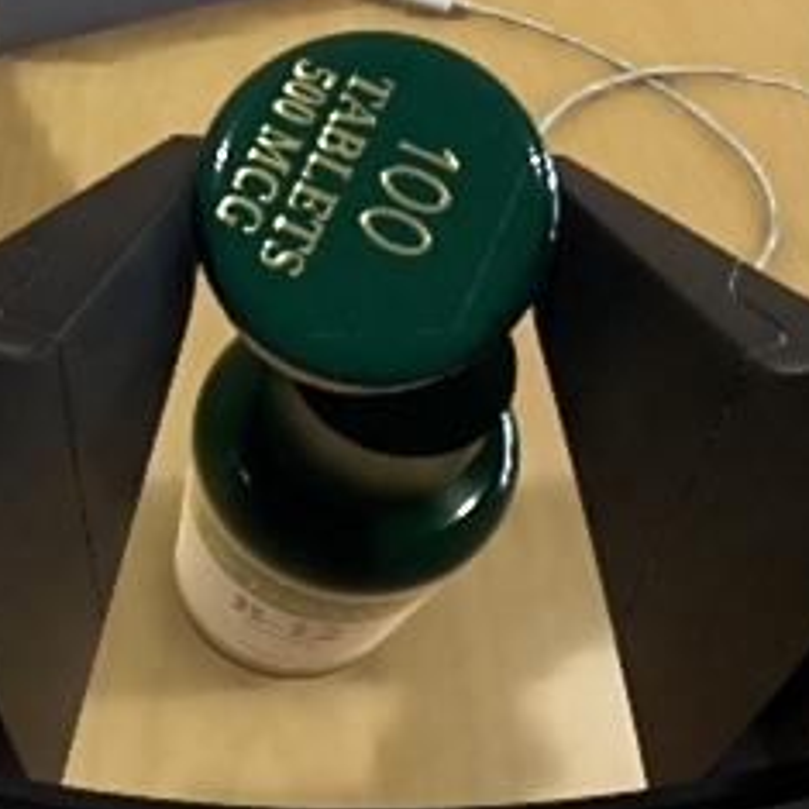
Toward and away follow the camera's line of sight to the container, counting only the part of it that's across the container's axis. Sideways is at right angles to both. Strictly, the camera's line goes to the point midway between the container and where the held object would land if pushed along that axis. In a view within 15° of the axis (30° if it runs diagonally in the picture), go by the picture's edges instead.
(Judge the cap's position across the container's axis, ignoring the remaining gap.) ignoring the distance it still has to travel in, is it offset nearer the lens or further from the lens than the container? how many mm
further from the lens, 5.8 mm

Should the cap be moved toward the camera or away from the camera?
toward the camera

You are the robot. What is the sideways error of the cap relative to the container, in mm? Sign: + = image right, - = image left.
-10.0 mm

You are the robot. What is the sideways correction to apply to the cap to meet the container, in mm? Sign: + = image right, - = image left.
+10.0 mm

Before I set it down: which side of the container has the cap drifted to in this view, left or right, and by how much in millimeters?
Left, 10.0 millimeters

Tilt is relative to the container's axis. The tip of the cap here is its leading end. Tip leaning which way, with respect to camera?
Away from the camera.
